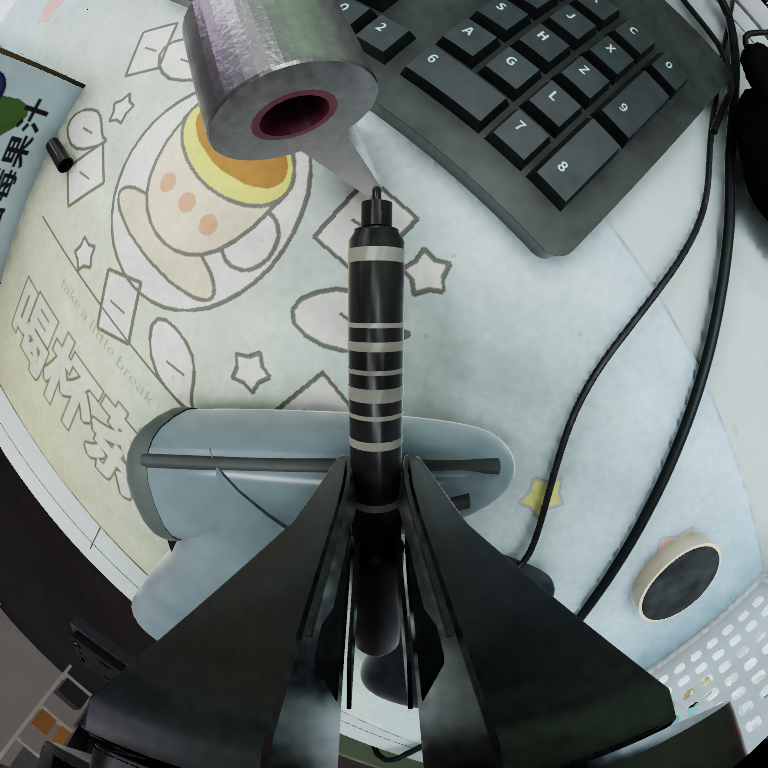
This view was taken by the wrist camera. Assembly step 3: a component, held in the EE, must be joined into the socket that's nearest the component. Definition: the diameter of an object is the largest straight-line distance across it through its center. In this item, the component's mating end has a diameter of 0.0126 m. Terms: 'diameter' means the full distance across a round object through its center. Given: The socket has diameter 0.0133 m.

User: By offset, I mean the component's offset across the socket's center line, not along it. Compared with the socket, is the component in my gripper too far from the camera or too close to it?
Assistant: It's too far from the camera.

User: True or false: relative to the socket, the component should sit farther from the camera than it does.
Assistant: False

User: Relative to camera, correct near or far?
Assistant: Near

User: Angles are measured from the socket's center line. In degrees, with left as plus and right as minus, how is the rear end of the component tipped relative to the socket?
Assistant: +20°

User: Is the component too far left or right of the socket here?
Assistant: right
